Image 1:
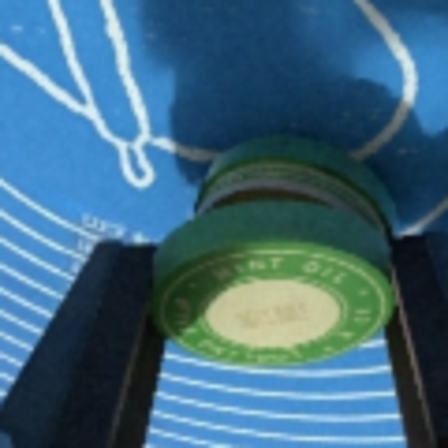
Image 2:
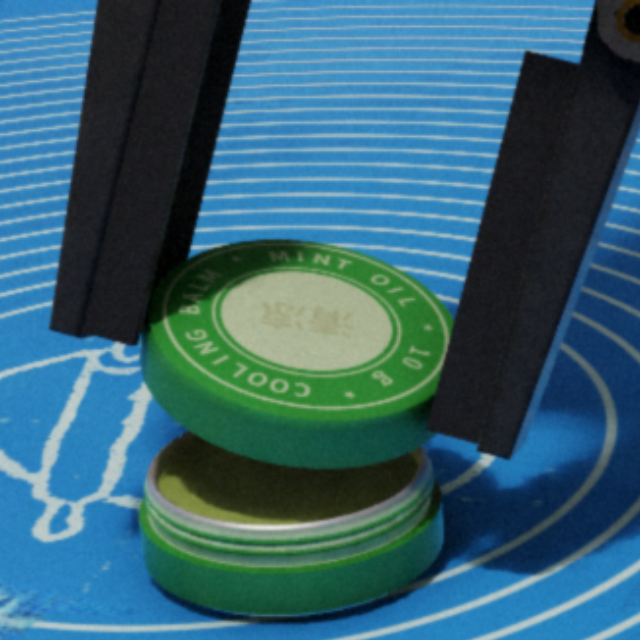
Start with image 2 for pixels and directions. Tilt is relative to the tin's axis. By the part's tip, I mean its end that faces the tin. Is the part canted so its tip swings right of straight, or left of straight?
Left
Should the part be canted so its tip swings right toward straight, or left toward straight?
Right
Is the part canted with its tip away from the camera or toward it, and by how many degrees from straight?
Tip away from the camera, 13°
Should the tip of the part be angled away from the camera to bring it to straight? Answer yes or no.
no
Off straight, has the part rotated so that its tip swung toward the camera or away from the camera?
Away from the camera
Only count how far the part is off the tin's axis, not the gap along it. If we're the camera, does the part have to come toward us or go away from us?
toward us
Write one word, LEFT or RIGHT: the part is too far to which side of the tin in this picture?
RIGHT
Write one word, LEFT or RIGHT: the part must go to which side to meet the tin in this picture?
LEFT
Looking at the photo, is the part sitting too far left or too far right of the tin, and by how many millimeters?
Too far right, 2.6 mm
